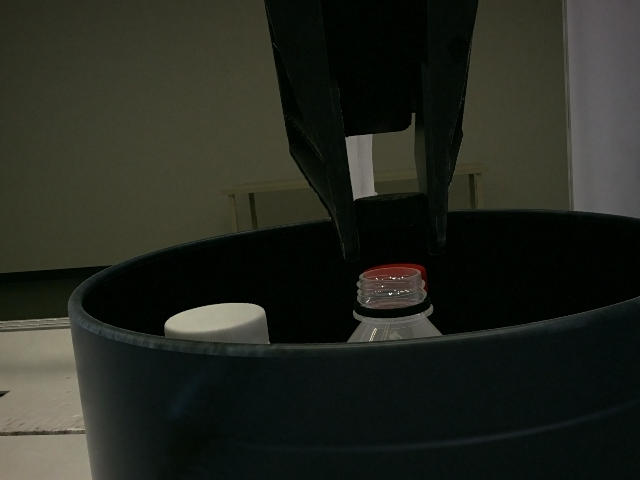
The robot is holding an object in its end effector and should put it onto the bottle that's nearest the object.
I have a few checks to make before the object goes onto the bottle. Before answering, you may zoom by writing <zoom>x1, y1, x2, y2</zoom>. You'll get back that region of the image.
<zoom>350, 180, 470, 300</zoom>
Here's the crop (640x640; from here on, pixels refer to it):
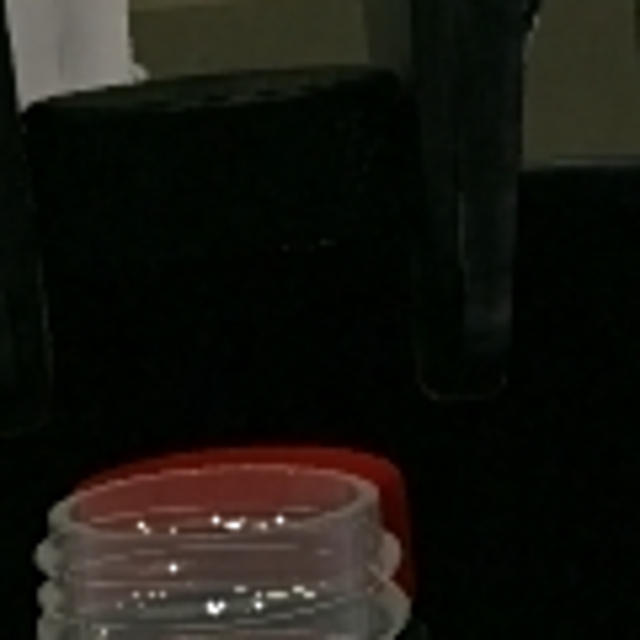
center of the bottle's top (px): (212, 500)
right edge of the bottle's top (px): (379, 487)
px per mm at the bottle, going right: 13.4
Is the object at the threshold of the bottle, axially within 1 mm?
no
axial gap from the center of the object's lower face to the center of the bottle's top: 18 mm
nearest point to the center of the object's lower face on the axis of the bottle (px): (192, 259)
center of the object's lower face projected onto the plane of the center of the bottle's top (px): (239, 464)
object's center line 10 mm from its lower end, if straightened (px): (210, 106)
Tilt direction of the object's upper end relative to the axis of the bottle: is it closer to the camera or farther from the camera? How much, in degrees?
farther, 1°
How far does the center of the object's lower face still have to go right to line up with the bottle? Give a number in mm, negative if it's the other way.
-2
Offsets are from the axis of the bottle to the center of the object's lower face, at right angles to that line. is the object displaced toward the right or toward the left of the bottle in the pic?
toward the right
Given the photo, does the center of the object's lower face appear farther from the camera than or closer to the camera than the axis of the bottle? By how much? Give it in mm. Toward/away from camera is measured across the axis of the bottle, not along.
farther, 12 mm
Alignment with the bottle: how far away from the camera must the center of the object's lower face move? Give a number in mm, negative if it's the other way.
-12
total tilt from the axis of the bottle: 2°
